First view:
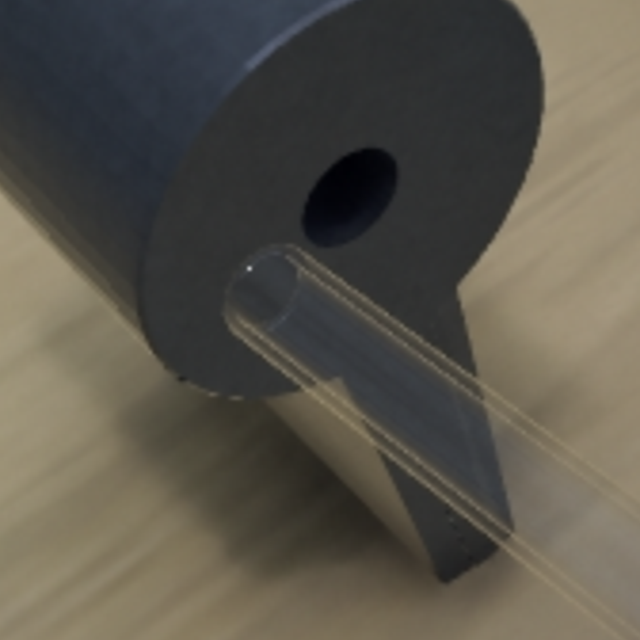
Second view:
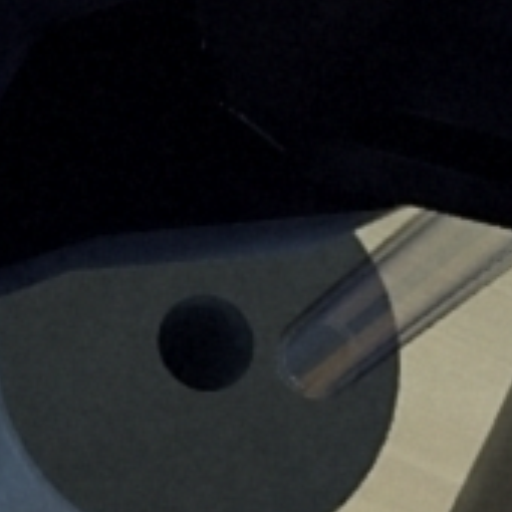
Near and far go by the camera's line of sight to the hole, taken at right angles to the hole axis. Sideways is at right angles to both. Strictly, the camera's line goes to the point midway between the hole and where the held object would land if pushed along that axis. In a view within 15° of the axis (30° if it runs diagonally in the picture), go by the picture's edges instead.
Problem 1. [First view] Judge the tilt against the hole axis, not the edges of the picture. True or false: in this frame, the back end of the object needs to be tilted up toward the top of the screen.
False
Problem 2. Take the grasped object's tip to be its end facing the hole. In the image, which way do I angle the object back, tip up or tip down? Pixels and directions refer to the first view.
Tip up
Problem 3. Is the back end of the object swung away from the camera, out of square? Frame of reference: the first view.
No
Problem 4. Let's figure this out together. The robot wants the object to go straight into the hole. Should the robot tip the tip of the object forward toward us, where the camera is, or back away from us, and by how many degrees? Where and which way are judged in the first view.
Forward toward us, 3.4 degrees.
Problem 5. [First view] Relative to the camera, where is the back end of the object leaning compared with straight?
Toward the camera
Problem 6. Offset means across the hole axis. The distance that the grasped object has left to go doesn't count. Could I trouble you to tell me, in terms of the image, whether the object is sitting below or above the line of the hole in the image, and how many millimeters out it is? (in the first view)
Below, 11 mm
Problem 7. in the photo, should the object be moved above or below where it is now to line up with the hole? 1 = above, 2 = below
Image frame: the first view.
1
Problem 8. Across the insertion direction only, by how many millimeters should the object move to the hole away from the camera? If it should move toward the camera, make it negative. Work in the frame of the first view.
+3 mm
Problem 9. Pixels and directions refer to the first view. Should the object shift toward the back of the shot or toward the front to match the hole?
Toward the back
